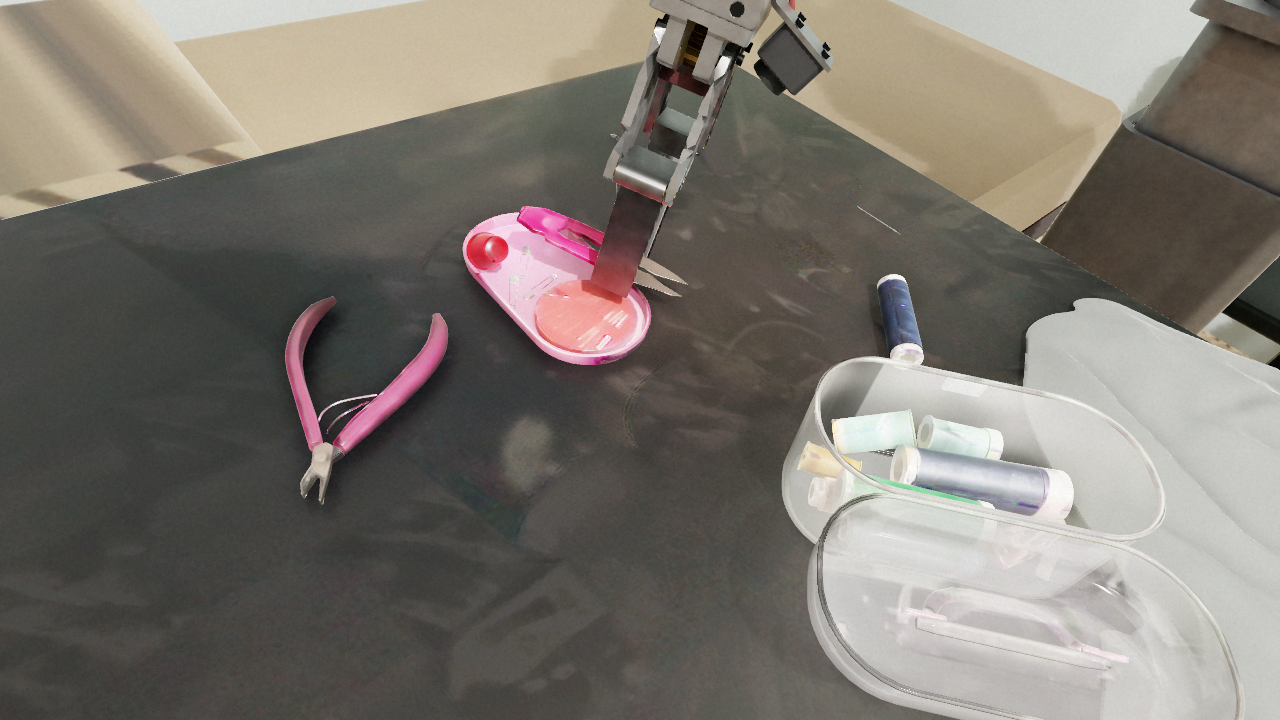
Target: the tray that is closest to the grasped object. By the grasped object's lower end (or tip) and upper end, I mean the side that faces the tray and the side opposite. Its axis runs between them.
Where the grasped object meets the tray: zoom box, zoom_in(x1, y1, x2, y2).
zoom_in(370, 20, 830, 480)
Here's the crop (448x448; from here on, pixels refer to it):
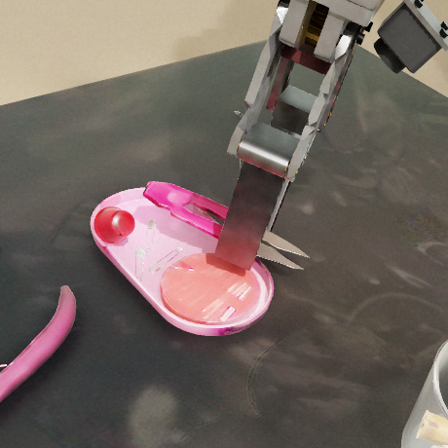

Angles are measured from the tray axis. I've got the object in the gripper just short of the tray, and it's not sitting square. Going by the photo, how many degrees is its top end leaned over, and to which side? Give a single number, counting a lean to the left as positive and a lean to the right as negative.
-11°

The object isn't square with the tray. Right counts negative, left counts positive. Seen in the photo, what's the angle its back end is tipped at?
-11°

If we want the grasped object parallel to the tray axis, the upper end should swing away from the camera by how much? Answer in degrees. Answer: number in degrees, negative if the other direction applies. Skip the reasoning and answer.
7

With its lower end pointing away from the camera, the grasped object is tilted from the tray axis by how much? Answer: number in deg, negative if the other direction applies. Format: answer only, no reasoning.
7

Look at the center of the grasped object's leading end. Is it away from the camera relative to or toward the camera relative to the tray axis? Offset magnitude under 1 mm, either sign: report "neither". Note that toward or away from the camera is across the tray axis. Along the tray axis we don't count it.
away

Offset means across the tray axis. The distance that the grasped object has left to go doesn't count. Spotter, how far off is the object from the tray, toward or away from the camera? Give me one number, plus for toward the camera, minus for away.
-9.0 mm

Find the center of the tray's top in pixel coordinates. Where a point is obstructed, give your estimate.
(179, 250)

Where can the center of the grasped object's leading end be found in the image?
(226, 226)

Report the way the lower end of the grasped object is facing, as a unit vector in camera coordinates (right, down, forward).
[-0.30, 0.56, 0.77]

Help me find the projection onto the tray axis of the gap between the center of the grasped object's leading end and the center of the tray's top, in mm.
11.8 mm

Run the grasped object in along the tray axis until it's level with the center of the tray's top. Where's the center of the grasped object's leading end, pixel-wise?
(224, 243)
